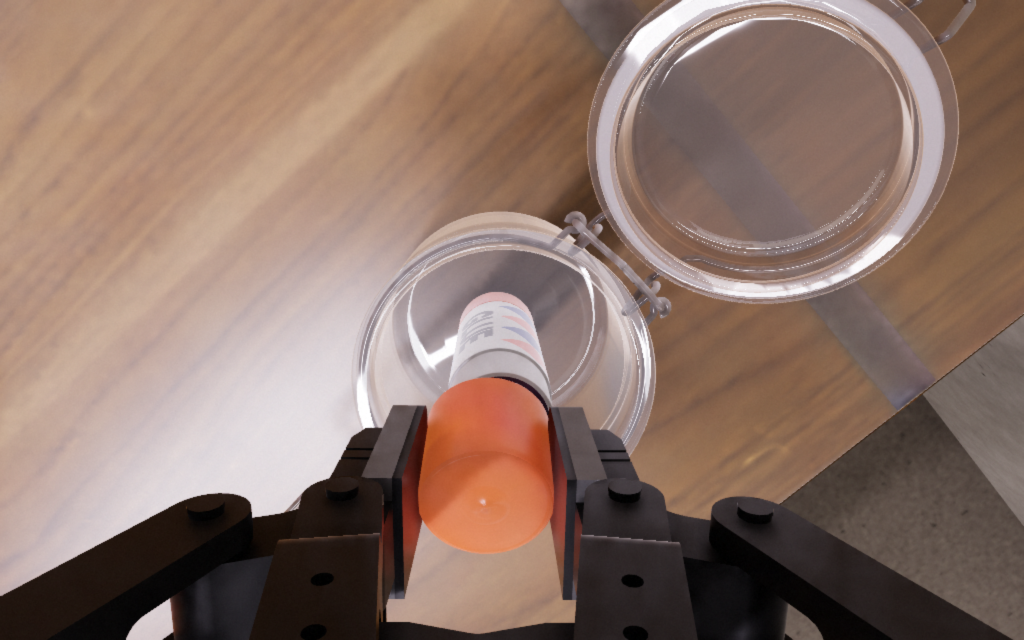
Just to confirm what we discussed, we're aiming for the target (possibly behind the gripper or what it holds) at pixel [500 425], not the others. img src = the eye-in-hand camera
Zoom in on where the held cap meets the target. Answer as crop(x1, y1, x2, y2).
crop(380, 340, 630, 590)
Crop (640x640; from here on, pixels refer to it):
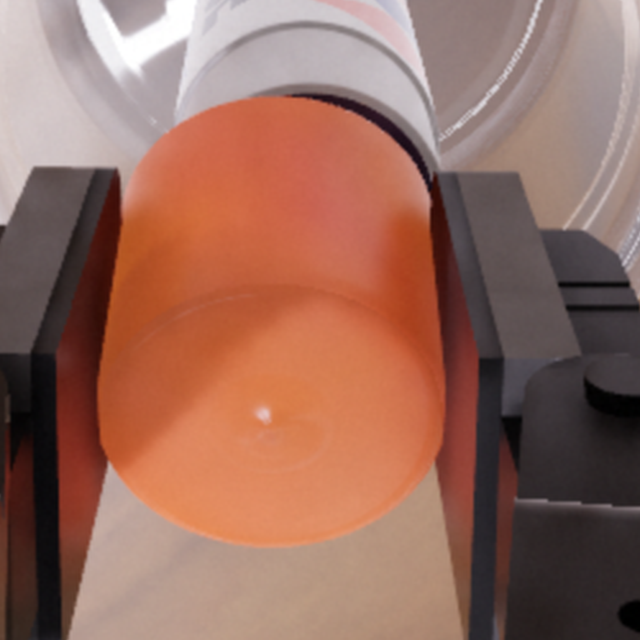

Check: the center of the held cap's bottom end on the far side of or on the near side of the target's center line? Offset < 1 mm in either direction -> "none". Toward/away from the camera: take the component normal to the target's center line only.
none

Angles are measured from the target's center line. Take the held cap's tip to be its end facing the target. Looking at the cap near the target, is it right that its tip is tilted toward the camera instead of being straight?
Yes

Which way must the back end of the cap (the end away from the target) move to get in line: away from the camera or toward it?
Toward it

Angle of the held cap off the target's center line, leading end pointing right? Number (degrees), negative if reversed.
1

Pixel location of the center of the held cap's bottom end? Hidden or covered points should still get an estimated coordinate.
(277, 227)

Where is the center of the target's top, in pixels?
(307, 218)

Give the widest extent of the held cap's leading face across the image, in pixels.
313

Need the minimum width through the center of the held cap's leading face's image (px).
254

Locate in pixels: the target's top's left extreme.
(165, 221)

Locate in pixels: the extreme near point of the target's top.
(305, 82)

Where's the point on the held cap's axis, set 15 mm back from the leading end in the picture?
(273, 339)

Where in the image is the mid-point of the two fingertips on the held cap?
(274, 312)

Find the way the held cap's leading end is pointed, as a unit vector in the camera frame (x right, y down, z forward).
[-0.01, -0.46, 0.89]

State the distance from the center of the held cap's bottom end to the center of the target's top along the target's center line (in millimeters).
3.6

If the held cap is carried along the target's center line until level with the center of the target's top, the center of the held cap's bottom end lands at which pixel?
(277, 213)
